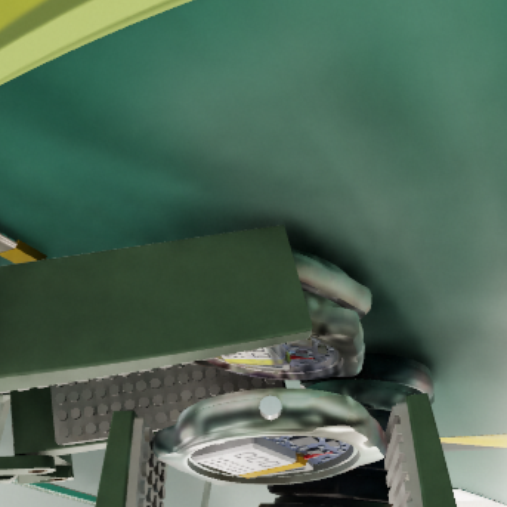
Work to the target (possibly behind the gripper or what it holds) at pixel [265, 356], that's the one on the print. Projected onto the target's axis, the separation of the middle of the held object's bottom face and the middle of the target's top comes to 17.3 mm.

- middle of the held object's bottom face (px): (272, 423)
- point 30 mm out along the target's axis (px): (247, 477)
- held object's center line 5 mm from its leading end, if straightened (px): (269, 444)

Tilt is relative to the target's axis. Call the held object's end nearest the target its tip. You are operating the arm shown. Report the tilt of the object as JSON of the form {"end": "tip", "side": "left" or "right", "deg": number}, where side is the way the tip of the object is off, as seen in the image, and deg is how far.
{"end": "tip", "side": "left", "deg": 9.2}
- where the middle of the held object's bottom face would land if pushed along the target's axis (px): (282, 352)

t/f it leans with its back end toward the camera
true

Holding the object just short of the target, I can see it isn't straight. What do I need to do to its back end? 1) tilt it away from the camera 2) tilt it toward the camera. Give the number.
1
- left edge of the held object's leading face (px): (176, 423)

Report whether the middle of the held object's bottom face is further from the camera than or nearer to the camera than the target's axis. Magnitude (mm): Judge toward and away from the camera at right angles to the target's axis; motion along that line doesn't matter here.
4.5 mm nearer

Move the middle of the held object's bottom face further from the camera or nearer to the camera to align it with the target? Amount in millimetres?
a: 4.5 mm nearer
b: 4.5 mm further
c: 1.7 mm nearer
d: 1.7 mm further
b
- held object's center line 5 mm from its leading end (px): (273, 444)
